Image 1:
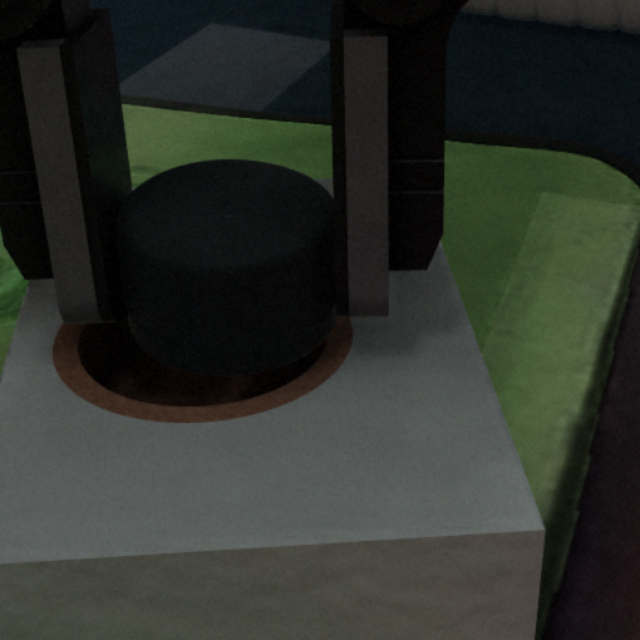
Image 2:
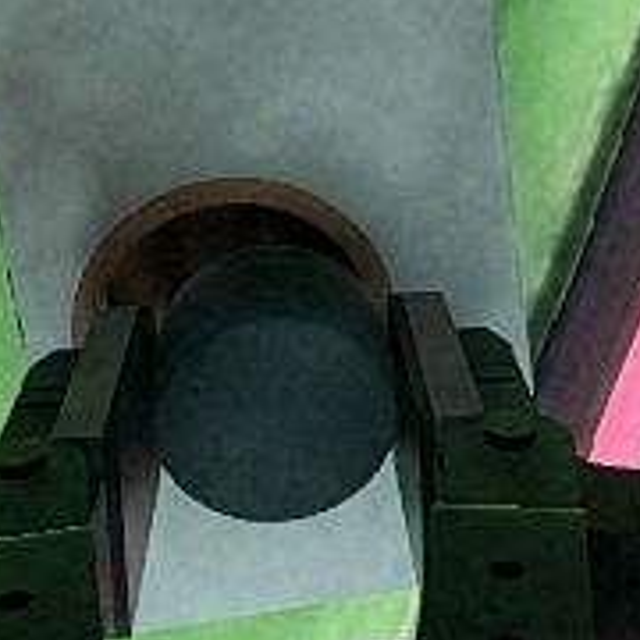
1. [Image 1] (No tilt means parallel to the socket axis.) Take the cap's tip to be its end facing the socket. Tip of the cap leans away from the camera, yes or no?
Yes

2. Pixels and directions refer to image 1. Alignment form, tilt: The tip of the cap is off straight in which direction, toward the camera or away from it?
The tip is off straight by 4° away from the camera.

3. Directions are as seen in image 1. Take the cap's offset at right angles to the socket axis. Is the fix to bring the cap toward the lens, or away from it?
Away from the lens, 1.2 mm.

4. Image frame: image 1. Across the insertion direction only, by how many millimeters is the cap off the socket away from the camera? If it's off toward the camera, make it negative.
-1.2 mm

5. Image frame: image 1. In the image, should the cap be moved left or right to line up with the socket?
Left

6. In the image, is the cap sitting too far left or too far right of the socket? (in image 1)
Right

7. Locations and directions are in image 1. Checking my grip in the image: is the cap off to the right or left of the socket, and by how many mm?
Right, 4.6 mm
